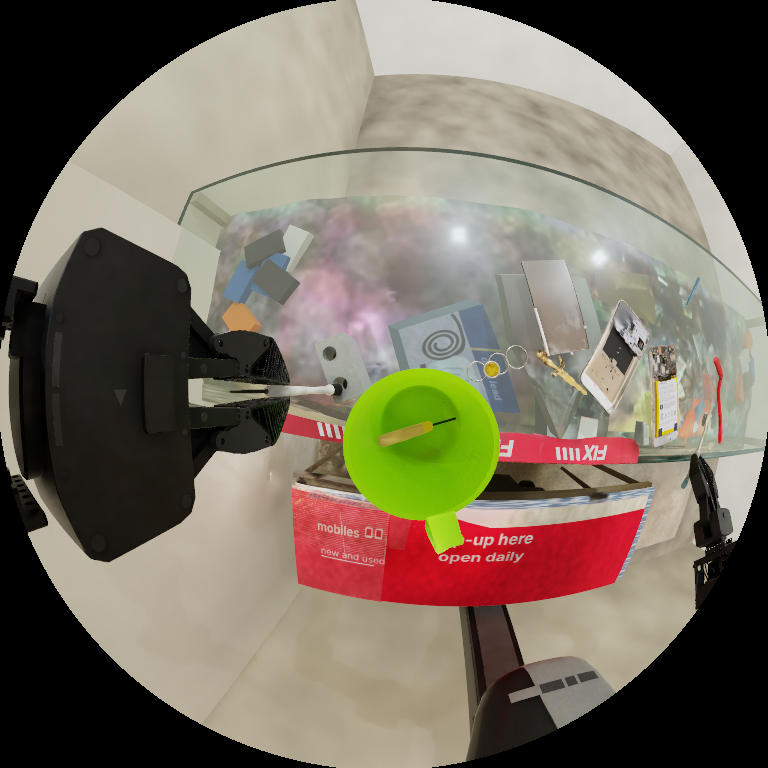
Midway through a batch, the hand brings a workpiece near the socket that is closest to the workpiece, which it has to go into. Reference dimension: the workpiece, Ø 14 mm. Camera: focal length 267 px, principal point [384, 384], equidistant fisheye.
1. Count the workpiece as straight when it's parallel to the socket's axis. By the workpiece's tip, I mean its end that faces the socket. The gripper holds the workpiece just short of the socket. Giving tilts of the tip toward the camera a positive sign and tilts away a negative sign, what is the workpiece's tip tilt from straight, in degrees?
+15.0°
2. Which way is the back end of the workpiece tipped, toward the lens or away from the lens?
Away from the lens
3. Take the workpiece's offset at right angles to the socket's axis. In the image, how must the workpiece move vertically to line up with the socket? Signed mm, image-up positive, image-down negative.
+5.7 mm
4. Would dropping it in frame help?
No
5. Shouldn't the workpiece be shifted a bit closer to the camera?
Yes
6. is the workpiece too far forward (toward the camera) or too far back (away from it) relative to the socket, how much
too far back, 2.1 mm
